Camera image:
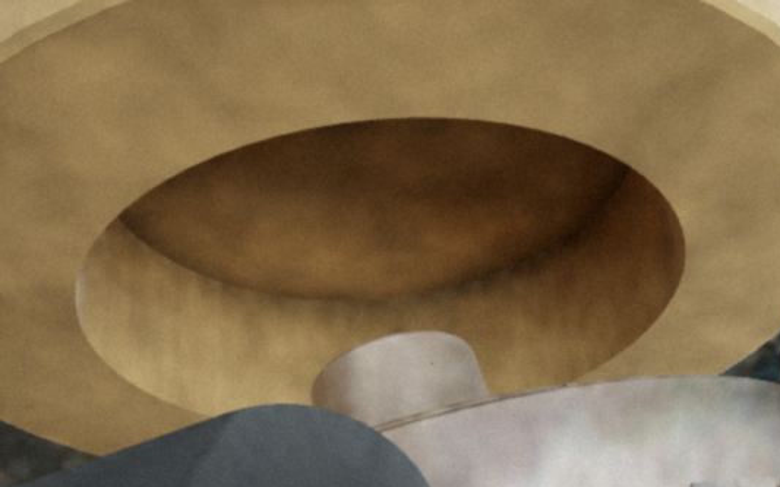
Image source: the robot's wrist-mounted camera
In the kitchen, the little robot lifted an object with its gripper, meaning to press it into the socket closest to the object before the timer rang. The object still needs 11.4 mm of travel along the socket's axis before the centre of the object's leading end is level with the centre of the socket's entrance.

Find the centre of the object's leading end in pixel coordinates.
(392, 374)
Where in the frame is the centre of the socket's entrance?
(390, 310)
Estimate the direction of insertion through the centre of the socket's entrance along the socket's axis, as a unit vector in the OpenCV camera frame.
[-0.13, -0.86, 0.50]
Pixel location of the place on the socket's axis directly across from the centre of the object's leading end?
(399, 394)
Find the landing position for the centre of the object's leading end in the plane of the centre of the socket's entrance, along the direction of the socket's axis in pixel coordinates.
(383, 288)
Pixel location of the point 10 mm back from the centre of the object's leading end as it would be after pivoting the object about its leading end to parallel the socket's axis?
(400, 456)
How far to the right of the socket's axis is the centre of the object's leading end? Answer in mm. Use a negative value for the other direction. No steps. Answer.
-0.6
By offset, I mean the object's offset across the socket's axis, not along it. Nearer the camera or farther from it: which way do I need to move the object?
Farther from it.
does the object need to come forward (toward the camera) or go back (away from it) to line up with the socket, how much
back, 5.6 mm
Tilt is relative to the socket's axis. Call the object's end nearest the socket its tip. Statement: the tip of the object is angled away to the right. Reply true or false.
false
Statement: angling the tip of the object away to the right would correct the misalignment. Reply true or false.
true
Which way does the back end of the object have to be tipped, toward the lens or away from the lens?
Away from the lens
